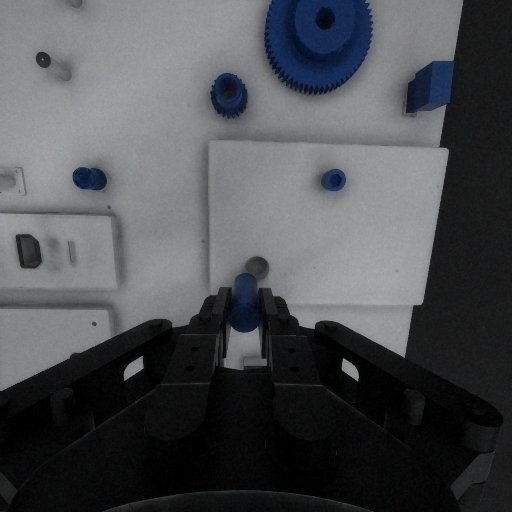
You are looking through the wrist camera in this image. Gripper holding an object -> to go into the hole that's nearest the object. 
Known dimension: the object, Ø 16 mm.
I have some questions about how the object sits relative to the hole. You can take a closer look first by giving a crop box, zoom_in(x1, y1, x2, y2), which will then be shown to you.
zoom_in(180, 220, 290, 330)
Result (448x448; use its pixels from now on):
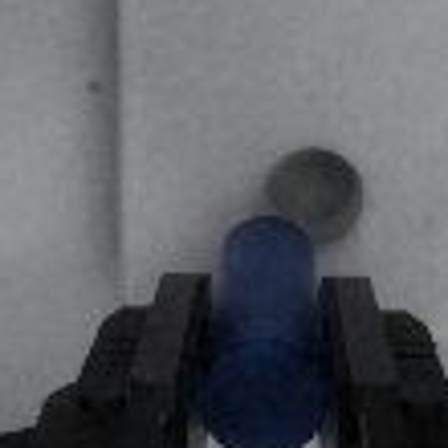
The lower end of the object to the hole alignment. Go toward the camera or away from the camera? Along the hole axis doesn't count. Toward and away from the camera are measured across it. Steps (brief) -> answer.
Leading end at (267, 261), hole at (313, 198)
Gap along the axis ≈ 3.1 mm
Pushed straight in, it lands at (267, 255)
Its miss has a component of 53.5 px away from the camera
Scale that way ≈ 5.78 px/mm
Offset = 53.5 / 5.78 = 9.3 mm
So: Toward
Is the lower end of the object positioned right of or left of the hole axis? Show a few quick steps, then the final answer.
Leading end at (267, 261), hole at (313, 198)
Gap along the axis ≈ 3.1 mm
Pushed straight in, it lands at (267, 255)
Its miss has a component of 49.9 px left
Scale that way ≈ 6.03 px/mm
Offset = 49.9 / 6.03 = 8.3 mm
So: Left
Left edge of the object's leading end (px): (218, 264)
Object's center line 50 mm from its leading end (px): (263, 400)
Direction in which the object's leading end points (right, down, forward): [-0.03, -0.24, 0.97]
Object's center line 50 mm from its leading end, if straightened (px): (267, 393)
